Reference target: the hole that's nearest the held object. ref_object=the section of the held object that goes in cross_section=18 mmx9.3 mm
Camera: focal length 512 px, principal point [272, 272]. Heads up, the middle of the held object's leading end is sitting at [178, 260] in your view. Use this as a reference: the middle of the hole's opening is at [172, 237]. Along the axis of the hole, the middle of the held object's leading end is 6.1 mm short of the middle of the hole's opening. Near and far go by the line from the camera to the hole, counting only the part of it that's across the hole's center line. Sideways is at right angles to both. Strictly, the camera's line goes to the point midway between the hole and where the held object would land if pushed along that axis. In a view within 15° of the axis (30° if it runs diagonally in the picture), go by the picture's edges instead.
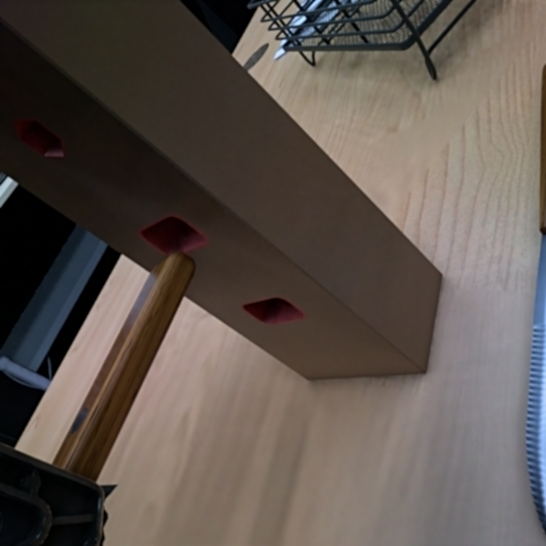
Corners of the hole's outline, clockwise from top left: [137, 233], [174, 213], [210, 241], [171, 257]
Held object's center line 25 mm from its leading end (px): [144, 327]
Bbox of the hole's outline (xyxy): [137, 213, 210, 257]
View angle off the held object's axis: 59 deg
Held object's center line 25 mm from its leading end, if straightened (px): [144, 329]
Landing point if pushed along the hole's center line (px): [185, 245]
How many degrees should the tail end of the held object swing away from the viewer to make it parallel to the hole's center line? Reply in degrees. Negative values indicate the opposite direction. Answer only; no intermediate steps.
4
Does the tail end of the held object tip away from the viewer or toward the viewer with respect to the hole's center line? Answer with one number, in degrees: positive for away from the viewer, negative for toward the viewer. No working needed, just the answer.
-4
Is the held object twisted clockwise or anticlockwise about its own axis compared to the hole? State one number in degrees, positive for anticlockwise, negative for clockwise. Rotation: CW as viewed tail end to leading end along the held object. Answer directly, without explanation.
7
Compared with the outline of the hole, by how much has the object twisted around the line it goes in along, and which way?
Anticlockwise, 7°.
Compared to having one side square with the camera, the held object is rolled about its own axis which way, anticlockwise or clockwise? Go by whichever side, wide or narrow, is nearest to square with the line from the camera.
Clockwise
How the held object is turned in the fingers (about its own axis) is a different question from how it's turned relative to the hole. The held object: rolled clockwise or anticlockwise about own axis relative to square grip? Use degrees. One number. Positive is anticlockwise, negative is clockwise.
2
